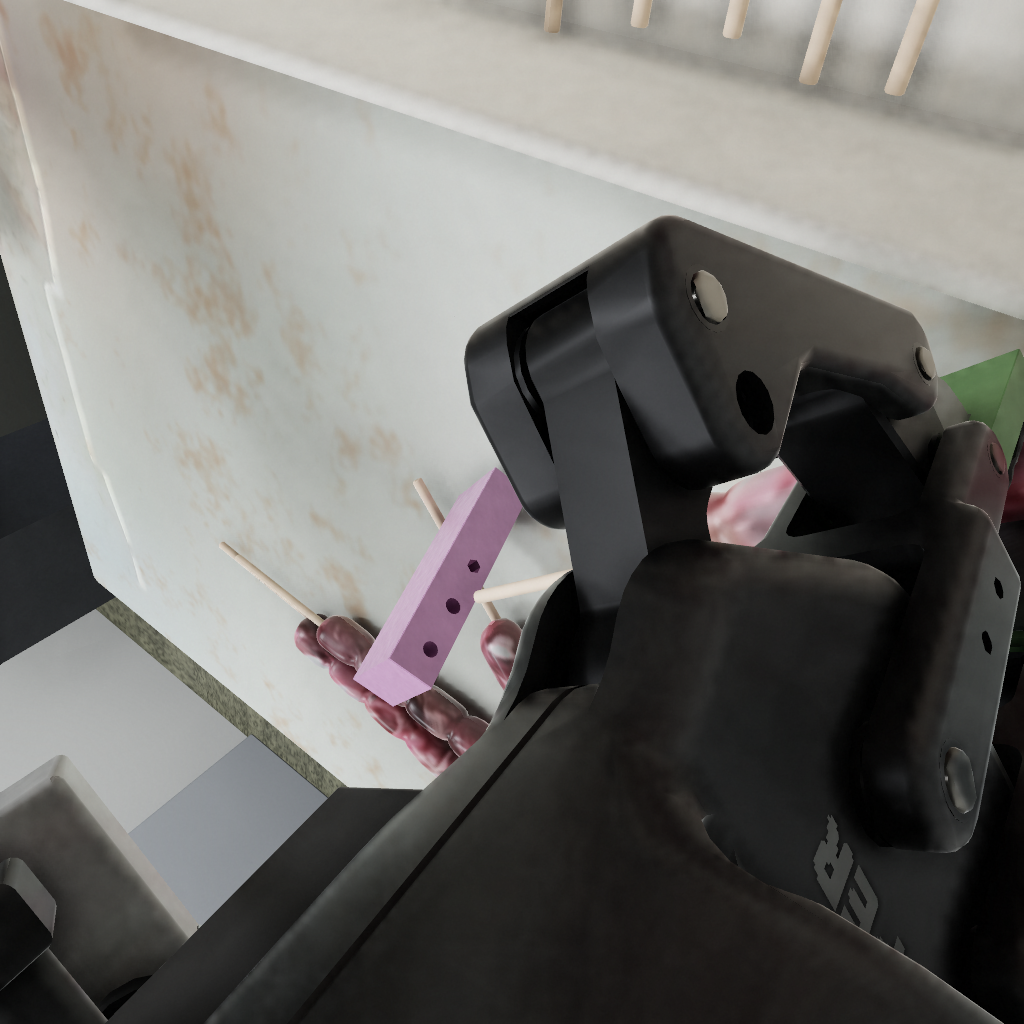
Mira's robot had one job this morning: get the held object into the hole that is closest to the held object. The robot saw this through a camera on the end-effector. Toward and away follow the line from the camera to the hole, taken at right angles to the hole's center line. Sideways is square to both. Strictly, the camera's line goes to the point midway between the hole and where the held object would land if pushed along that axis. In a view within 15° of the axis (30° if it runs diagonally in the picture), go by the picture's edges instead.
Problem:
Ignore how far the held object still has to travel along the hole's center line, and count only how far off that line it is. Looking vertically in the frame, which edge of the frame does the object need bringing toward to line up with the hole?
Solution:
The top edge

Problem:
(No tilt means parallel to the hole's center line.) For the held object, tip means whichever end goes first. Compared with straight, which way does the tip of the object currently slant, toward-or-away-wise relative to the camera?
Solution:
Toward the camera

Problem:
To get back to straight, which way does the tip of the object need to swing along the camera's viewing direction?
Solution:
Away from the camera

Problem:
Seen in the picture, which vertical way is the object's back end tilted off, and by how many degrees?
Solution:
Down, 10°

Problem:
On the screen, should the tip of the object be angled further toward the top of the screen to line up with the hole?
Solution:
No
